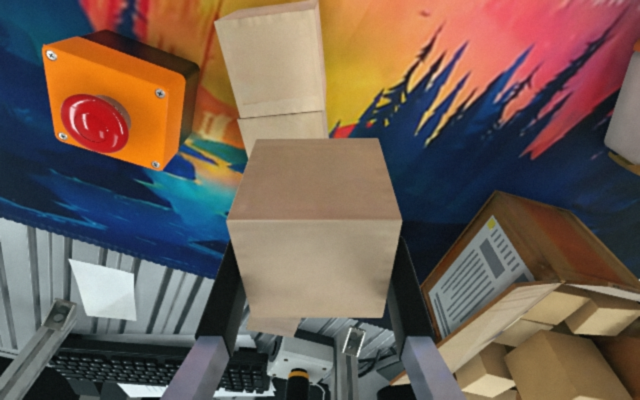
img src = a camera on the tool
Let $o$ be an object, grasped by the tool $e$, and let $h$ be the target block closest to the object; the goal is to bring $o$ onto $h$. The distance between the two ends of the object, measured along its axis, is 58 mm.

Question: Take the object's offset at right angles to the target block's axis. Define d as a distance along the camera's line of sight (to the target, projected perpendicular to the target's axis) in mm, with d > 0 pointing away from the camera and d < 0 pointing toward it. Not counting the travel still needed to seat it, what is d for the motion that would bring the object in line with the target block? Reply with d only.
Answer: 19.4
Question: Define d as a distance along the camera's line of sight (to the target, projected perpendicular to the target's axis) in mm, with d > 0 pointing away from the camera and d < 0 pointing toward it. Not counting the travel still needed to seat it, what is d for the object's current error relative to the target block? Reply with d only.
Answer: -19.4
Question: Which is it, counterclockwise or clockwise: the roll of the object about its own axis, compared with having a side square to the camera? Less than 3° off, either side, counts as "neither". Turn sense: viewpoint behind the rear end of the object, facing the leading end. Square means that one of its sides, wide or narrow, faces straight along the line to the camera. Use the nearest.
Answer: neither
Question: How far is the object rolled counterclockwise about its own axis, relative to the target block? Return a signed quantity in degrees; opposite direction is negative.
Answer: -6
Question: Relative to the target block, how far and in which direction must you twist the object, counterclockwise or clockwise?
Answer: Twist it 6° counterclockwise.
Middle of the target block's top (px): (286, 153)
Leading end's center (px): (317, 187)
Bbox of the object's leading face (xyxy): [255, 137, 378, 227]
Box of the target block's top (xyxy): [236, 110, 330, 189]
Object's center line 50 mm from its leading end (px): (316, 259)
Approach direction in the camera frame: [0.03, -0.60, 0.80]
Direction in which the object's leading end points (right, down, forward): [0.01, -0.62, 0.78]
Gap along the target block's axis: 64.9 mm
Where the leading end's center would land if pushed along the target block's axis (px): (320, 134)
